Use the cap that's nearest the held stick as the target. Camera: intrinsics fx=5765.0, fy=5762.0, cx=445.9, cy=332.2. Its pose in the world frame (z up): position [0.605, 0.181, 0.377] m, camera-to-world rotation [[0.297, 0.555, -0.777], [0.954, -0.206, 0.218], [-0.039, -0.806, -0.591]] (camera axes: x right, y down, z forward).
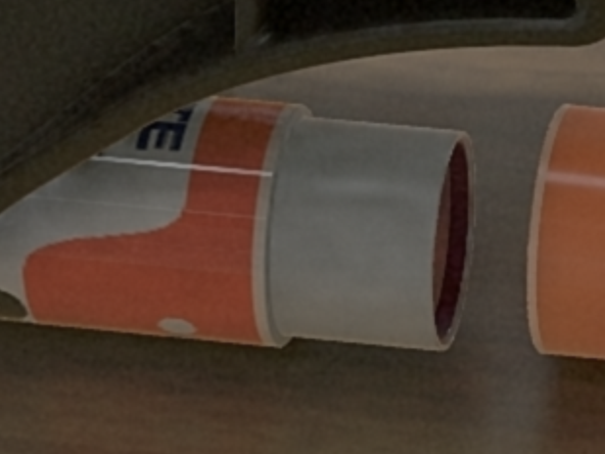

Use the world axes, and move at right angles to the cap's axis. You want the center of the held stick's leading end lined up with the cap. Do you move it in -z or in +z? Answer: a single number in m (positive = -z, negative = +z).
0.0005
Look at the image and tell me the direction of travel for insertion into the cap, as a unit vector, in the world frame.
[0.50, 0.87, 0.00]
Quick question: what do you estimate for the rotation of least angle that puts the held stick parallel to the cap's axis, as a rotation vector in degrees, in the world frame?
[1, 0, -1]
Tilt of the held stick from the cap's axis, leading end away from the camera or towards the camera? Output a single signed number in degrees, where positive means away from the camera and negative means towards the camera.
1
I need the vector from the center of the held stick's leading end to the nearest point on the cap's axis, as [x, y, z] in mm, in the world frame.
[-4.1, 2.4, -0.5]
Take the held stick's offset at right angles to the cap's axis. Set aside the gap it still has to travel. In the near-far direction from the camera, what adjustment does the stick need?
Move it farther from the camera.
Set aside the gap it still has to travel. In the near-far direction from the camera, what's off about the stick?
It's too near the camera.
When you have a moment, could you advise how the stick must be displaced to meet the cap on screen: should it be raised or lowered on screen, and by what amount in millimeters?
Raised, 2.4 mm
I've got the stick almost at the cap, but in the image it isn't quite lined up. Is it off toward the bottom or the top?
bottom
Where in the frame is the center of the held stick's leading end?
x=454, y=241
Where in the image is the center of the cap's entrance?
x=552, y=228
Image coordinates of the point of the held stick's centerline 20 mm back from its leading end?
x=275, y=224
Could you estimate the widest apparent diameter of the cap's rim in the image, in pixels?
229
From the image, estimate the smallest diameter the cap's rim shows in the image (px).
43
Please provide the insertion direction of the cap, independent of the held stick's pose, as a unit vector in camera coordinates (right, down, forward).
[0.97, 0.10, -0.20]
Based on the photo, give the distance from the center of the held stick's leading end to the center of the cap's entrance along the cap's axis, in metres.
0.0099
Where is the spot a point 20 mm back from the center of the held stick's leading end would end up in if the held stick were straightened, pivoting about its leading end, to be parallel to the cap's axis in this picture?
x=276, y=224
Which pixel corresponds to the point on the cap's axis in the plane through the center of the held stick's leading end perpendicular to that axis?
x=464, y=220
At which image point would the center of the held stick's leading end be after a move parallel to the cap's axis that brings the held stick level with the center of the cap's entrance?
x=543, y=249
